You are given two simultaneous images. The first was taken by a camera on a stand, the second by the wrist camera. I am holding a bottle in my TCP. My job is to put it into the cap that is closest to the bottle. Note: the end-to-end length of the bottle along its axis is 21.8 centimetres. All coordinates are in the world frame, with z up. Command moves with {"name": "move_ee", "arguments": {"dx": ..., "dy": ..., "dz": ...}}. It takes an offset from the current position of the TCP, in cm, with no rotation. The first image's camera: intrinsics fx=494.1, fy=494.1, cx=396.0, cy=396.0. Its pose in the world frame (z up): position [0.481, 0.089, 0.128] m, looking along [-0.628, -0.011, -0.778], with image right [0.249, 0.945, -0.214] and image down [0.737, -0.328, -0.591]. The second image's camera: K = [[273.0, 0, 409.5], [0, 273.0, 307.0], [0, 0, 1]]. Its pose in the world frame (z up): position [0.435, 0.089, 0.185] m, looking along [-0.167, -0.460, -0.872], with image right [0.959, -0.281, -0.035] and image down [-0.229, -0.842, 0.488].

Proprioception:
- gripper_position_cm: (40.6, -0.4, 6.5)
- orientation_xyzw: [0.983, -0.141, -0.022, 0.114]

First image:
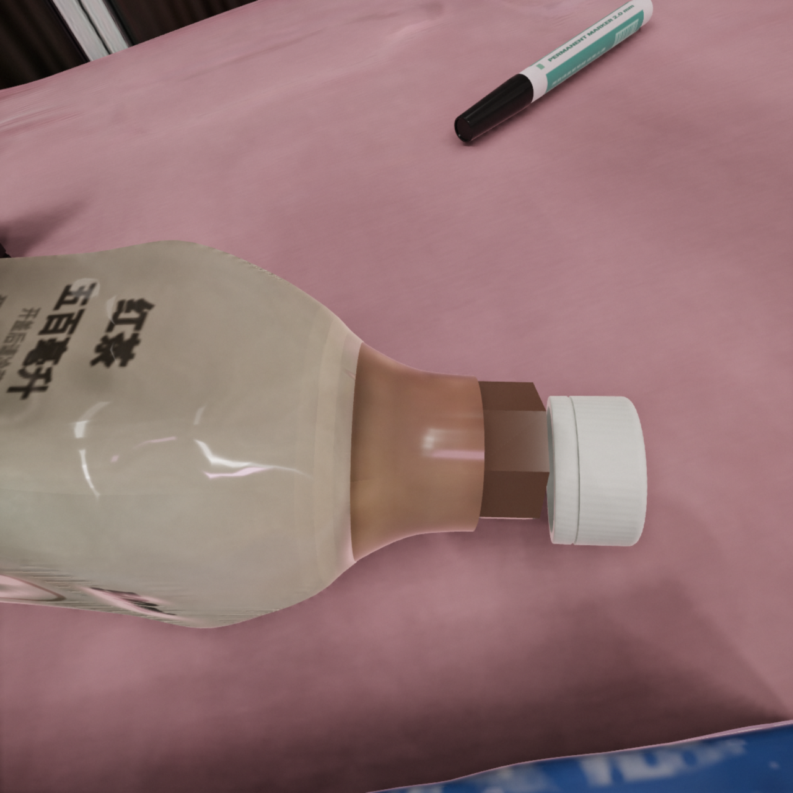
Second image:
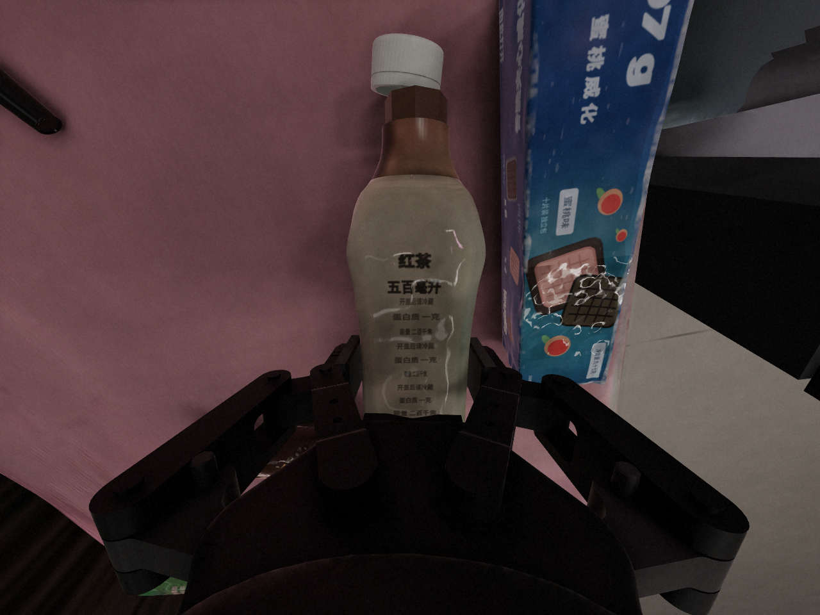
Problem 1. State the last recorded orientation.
[0.983, -0.141, -0.022, 0.114]
